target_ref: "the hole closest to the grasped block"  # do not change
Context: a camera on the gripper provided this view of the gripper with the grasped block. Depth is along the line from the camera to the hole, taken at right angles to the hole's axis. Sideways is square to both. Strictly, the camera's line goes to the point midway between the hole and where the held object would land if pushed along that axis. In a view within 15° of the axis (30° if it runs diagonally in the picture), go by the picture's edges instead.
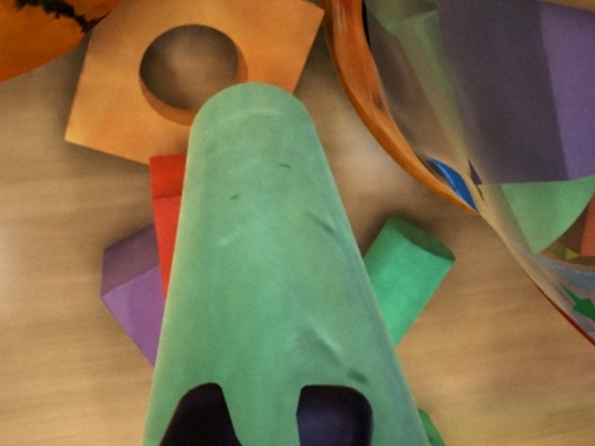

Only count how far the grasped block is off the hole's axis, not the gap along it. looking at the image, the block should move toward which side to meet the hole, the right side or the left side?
the left side
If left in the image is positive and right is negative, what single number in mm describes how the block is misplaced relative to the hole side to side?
-8.3 mm
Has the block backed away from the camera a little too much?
Yes
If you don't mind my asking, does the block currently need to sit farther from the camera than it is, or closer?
closer
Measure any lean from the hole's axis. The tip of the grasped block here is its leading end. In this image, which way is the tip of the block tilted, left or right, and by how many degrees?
Right, 8 degrees
